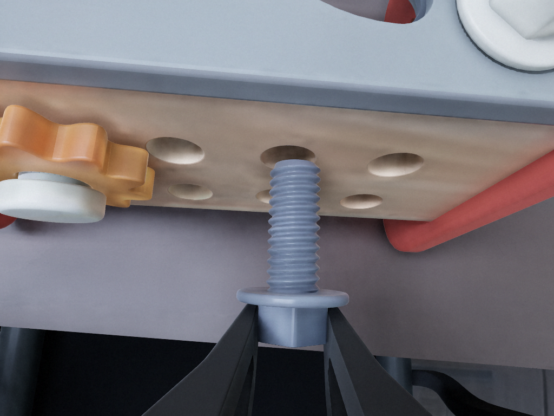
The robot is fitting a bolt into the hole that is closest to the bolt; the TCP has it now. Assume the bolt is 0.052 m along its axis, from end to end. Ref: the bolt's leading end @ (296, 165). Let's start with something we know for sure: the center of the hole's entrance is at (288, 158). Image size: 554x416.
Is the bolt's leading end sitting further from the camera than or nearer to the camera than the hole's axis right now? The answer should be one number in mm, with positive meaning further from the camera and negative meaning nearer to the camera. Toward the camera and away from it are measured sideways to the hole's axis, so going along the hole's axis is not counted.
0
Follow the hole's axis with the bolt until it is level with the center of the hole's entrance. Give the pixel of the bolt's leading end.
(297, 158)
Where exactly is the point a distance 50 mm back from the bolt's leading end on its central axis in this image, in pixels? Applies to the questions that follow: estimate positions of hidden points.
(293, 331)
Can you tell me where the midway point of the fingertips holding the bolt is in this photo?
(291, 318)
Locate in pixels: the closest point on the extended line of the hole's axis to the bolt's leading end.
(287, 164)
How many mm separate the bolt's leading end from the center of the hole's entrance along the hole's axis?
2 mm
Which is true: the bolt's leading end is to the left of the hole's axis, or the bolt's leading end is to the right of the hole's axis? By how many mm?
right, 3 mm
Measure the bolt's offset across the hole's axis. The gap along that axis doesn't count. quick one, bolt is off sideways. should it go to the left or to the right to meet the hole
to the left
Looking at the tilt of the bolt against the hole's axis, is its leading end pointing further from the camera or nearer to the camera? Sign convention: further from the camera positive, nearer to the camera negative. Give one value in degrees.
-11
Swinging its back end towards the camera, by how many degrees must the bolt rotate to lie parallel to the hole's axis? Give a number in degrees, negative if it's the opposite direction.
11
